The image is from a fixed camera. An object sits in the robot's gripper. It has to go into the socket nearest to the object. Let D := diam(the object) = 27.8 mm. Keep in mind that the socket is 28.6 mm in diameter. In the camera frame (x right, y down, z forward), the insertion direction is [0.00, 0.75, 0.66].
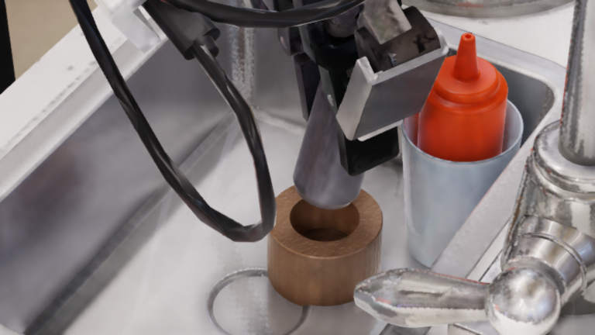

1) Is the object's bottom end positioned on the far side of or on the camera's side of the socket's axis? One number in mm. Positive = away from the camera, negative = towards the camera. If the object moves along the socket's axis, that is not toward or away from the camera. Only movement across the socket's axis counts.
+4.3

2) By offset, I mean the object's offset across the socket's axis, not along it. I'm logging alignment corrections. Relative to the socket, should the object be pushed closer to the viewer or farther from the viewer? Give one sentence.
It should be pushed closer to the viewer.
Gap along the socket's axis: 10.6 mm
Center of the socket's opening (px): (324, 217)
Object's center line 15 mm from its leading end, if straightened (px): (324, 162)
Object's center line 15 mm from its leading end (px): (332, 161)

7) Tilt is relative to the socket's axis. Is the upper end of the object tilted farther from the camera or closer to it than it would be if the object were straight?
farther
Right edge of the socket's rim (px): (359, 217)
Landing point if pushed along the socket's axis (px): (323, 210)

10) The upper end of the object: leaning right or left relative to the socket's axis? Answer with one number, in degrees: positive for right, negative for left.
+13

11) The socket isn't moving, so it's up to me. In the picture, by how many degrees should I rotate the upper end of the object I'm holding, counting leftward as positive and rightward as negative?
13°
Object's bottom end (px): (324, 190)
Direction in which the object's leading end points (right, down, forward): [-0.22, 0.78, 0.59]
